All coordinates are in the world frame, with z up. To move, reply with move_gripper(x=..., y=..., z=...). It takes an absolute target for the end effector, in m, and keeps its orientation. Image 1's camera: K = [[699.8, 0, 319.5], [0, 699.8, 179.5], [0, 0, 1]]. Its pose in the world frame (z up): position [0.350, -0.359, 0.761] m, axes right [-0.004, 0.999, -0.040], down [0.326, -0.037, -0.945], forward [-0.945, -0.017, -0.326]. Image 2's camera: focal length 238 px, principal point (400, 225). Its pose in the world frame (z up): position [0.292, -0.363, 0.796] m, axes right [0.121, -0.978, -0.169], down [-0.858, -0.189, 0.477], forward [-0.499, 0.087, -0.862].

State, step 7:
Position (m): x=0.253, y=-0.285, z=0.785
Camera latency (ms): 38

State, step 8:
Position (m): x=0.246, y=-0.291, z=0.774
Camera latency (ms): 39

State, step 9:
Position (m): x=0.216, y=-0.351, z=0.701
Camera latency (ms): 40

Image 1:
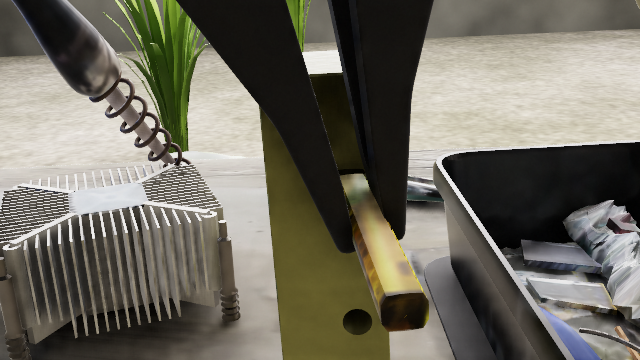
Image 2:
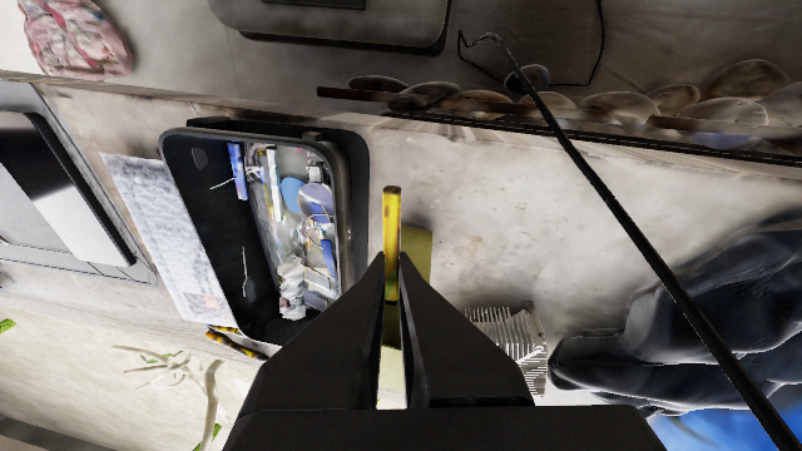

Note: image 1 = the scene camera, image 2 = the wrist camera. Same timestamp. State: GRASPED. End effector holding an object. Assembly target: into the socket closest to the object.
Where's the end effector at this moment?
x=0.216, y=-0.351, z=0.701

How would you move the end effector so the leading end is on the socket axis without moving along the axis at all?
move_gripper(x=0.216, y=-0.351, z=0.701)

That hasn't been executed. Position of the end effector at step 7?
x=0.253, y=-0.285, z=0.785
